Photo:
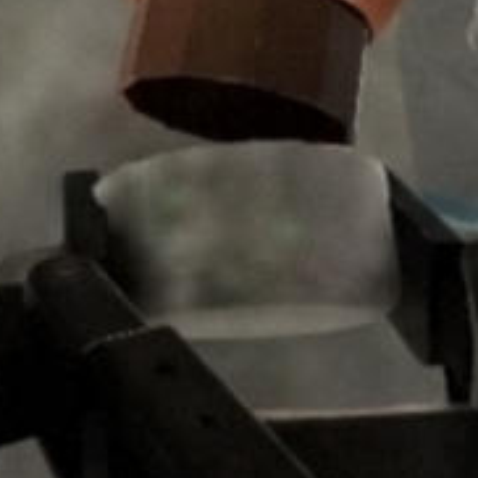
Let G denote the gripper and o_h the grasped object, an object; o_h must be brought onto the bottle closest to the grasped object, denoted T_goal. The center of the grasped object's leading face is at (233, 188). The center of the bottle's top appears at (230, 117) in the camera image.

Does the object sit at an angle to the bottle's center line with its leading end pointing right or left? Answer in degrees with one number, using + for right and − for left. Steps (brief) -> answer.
Leading end at (233, 188)
20 mm back along its center line: (248, 298)
If it were straight, that would be at (215, 296)
The difference has a component of 32.7 px right
At about 5.79 px/mm, that's 32.7 / 5.79 = 5.6 mm
Its tail end leans asin(5.6 / 20) = 16° that way, so its leading end points left
Final answer: -16
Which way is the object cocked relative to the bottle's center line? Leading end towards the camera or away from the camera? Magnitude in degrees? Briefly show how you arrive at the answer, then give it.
If it were straight, the object would be seen about 79° from end-on
It's seen about 74° from end-on
Its tail end leans 79 - 74 = 5° towards the camera, so its leading end points away from the camera
Final answer: Away, 5 deg
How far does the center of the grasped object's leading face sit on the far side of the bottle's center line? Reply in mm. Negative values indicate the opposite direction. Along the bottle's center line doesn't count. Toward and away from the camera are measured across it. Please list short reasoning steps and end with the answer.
Leading end at (233, 188), bottle at (230, 117)
Gap along the axis ≈ 14.2 mm
Pushed straight on, it lands at (246, 117)
Its miss has a component of 3.7 px towards the camera
Scale that way ≈ 1.36 px/mm
Offset = 3.7 / 1.36 = 2.7 mm
Final answer: -2.7
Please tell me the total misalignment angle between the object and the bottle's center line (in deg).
17 deg
